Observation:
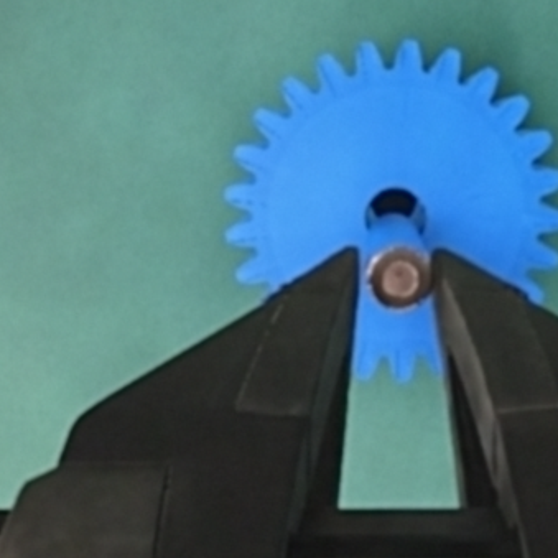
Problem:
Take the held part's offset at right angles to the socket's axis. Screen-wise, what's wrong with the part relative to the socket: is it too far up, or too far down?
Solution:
It's too far down on the screen.
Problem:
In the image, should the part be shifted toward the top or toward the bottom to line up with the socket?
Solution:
Toward the top
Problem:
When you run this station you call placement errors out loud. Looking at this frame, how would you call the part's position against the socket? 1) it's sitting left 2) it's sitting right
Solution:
1
